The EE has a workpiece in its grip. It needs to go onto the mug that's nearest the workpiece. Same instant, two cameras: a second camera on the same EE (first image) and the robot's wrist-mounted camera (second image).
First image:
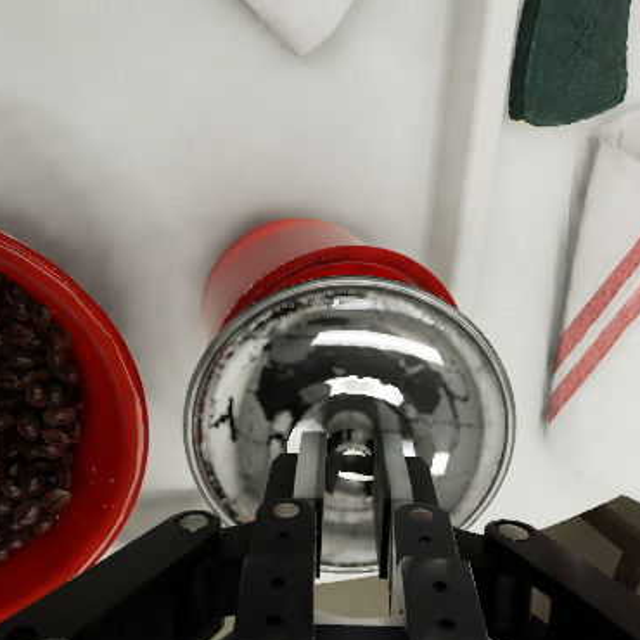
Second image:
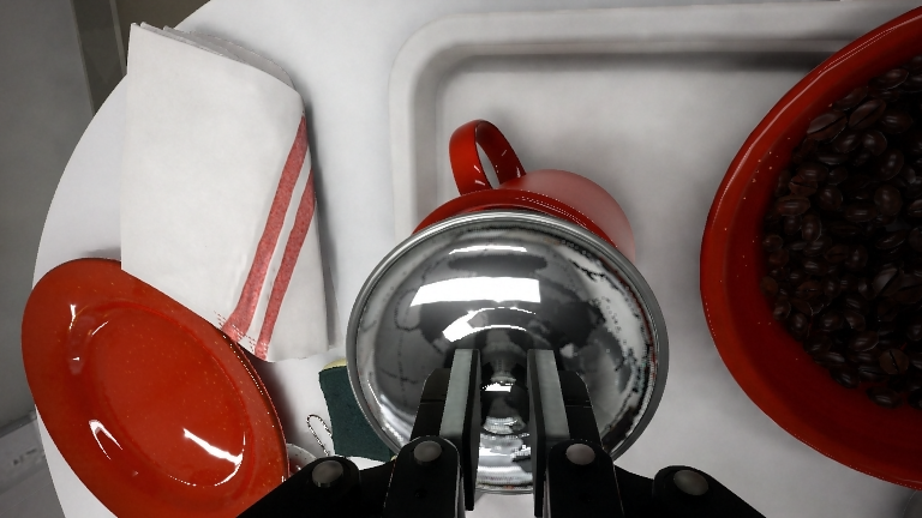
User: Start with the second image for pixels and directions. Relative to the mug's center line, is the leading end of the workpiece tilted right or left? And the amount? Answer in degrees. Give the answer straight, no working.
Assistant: 16.1° left
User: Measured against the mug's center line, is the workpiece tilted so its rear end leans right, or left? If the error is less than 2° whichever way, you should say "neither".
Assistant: right
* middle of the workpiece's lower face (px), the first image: (350, 433)
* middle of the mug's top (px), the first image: (346, 384)
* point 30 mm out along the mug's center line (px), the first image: (375, 425)
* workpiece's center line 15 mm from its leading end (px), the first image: (351, 459)
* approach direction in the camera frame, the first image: [-0.29, -0.36, 0.89]
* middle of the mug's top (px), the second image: (505, 313)
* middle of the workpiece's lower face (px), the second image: (502, 362)
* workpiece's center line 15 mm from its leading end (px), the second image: (502, 390)
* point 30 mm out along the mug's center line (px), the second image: (478, 351)
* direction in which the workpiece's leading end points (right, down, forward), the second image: [0.08, -0.33, 0.94]
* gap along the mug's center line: 34 mm
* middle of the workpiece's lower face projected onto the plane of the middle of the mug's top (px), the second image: (529, 317)
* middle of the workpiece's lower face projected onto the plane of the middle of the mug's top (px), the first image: (320, 385)
